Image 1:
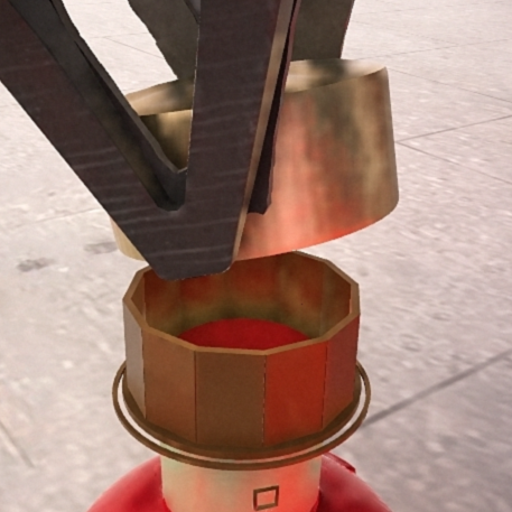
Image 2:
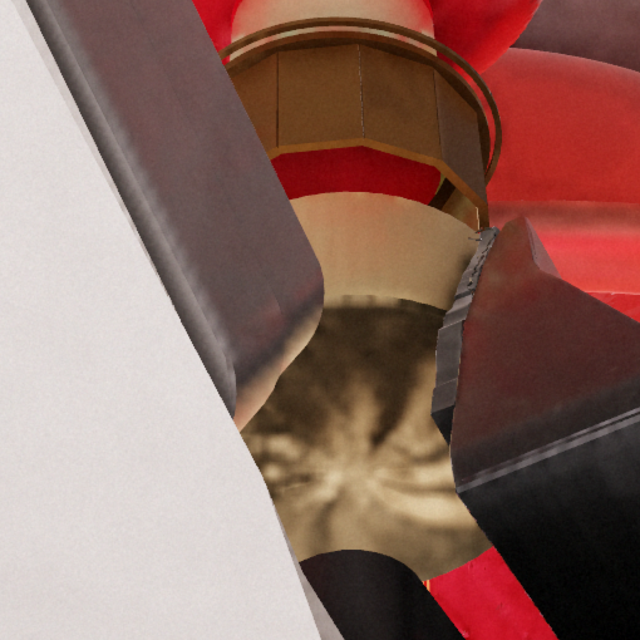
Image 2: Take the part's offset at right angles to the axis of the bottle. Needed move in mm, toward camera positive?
2.4 mm
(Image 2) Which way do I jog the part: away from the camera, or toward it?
toward
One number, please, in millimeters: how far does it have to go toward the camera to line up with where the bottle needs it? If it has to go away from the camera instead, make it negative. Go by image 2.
+2.4 mm
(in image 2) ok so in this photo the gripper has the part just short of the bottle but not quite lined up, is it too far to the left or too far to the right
too far to the right
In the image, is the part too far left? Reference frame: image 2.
No
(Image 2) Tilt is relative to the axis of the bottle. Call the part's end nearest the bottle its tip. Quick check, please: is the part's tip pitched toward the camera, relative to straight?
No
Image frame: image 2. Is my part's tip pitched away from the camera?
Yes.
